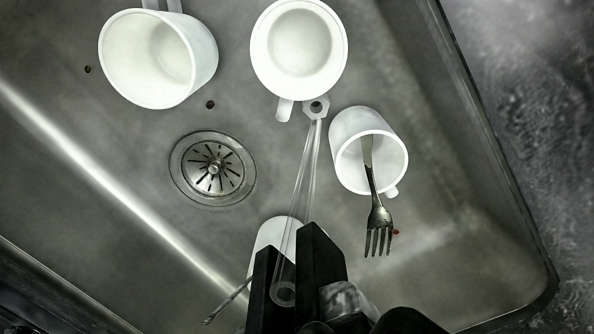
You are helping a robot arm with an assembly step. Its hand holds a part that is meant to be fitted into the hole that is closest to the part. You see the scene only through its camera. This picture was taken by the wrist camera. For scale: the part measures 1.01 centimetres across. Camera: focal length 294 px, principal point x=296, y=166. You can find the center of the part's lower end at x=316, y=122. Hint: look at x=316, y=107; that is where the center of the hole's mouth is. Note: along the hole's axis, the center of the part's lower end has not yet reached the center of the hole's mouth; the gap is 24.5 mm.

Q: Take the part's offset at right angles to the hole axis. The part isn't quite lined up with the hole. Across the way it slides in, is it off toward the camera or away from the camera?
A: away
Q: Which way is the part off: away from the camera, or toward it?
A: away
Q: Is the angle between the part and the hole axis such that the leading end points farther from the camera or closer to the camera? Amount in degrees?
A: farther, 4.6°
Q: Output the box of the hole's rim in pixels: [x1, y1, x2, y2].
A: [309, 101, 322, 113]
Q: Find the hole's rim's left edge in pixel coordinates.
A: x=309, y=108
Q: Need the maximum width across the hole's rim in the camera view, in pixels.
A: 13 px
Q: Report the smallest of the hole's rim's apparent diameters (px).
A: 12 px
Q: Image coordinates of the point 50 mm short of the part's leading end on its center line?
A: x=313, y=138
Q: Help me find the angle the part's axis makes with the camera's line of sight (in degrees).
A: 14.5°
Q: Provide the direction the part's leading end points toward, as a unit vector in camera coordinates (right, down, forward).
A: [0.11, -0.39, 0.92]
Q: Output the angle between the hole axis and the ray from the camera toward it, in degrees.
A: 15.5°
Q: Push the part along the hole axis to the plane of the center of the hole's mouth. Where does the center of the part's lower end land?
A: x=315, y=114
